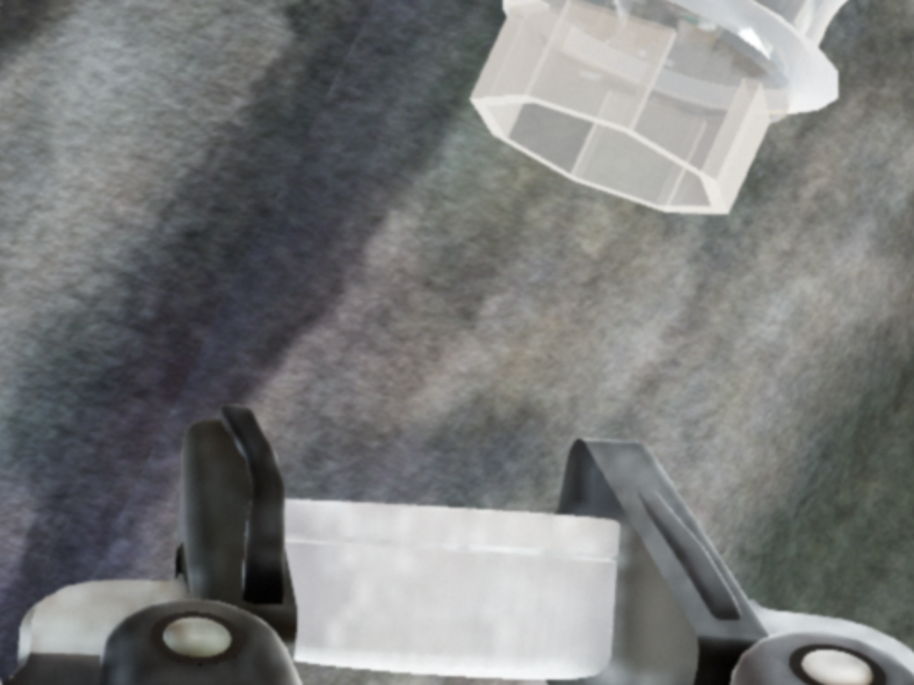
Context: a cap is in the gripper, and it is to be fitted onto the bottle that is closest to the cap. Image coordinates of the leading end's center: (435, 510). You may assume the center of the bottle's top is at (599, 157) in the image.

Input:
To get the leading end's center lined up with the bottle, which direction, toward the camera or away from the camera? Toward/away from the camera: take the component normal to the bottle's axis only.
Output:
Away

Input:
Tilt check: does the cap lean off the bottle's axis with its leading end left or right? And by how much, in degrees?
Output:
Left, 21°

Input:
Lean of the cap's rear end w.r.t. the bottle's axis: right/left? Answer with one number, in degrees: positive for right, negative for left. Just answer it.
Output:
+21
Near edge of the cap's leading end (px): (439, 506)
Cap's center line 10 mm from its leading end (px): (427, 636)
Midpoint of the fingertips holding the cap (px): (401, 532)
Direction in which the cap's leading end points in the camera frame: [0.06, -1.00, 0.02]
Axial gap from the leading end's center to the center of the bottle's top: 33 mm
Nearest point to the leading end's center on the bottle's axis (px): (436, 516)
